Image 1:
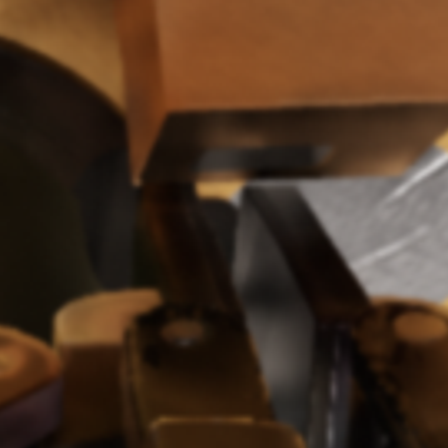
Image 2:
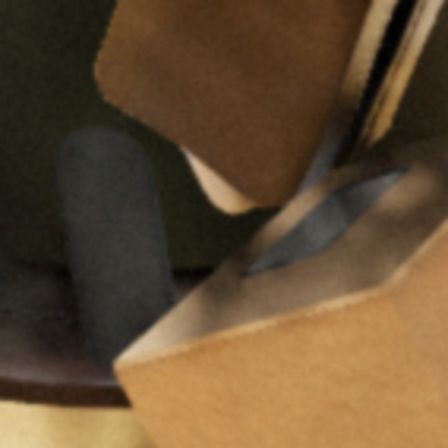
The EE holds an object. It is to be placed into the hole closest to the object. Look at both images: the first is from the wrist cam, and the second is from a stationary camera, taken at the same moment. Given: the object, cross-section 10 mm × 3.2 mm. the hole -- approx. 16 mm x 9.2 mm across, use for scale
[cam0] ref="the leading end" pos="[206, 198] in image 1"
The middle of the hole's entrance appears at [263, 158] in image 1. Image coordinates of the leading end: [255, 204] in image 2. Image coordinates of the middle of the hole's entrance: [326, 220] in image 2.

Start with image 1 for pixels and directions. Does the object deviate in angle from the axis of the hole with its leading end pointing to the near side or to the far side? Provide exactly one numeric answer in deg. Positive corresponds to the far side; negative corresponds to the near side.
0
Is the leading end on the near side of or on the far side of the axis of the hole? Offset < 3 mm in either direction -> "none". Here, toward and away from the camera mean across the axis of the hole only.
far side
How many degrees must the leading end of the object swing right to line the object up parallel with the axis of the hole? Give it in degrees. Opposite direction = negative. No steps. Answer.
-3
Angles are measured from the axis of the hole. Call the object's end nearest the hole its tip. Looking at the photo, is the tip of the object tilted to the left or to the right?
To the right.
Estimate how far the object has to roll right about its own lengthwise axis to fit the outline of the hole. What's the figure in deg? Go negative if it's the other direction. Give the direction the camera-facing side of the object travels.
12
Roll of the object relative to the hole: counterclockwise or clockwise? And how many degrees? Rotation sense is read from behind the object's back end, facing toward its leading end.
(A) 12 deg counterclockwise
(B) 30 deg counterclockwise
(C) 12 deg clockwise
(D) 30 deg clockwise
A
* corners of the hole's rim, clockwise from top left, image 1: [206, 149], [335, 145], [316, 166], [194, 171]
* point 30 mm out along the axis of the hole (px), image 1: [294, 404]
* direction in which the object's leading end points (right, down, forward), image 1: [0.01, -0.93, 0.37]
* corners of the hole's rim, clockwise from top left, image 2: [242, 274], [332, 192], [407, 168], [320, 251]
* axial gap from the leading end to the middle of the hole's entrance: 1.9 mm
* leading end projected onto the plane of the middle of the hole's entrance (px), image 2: [265, 221]
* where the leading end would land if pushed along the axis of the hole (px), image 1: [205, 185]
